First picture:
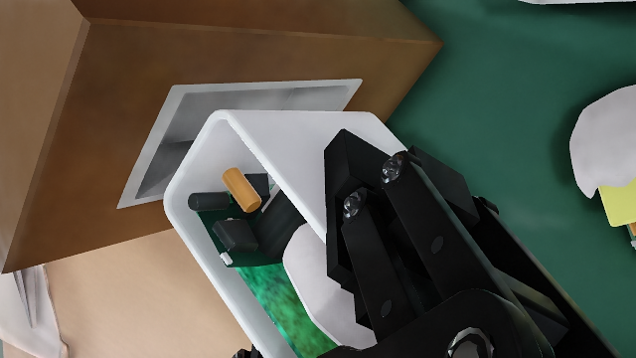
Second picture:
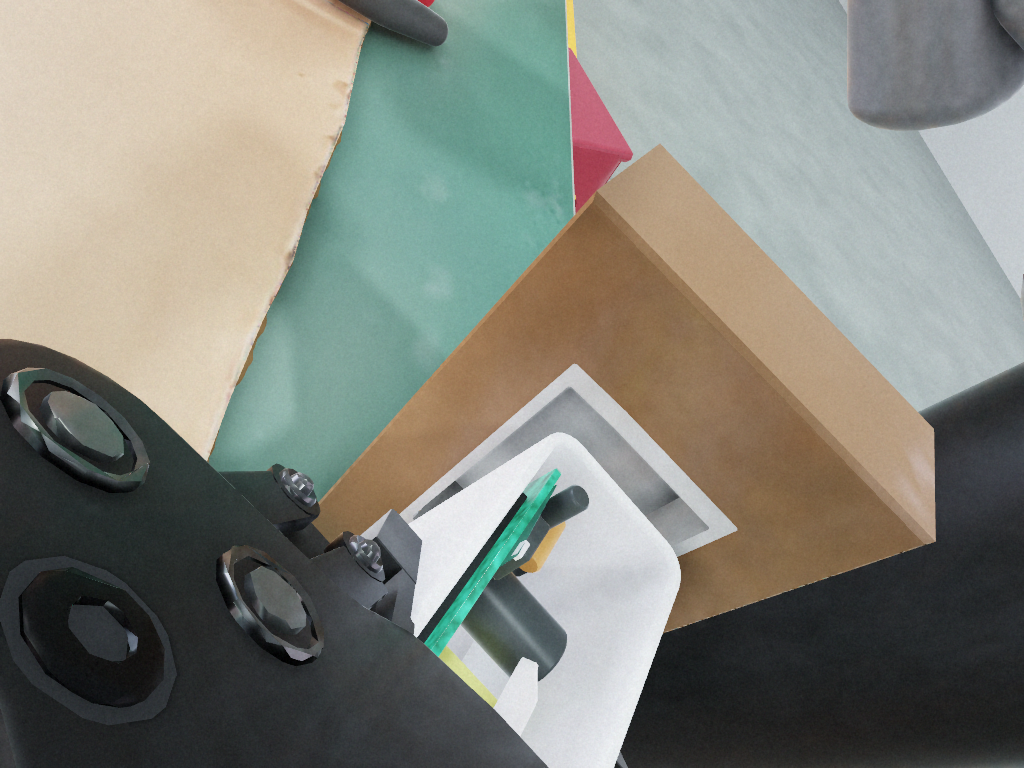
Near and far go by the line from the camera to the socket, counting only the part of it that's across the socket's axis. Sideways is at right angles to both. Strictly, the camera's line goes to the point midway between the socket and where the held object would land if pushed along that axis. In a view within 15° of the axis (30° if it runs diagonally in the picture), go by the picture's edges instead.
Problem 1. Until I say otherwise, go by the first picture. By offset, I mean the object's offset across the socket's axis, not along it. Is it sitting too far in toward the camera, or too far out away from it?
Too far out away from it

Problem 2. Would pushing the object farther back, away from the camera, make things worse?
Yes

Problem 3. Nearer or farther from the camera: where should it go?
nearer

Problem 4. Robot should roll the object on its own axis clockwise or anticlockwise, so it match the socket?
anticlockwise

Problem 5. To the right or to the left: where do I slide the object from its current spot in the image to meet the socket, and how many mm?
To the left, 2 mm
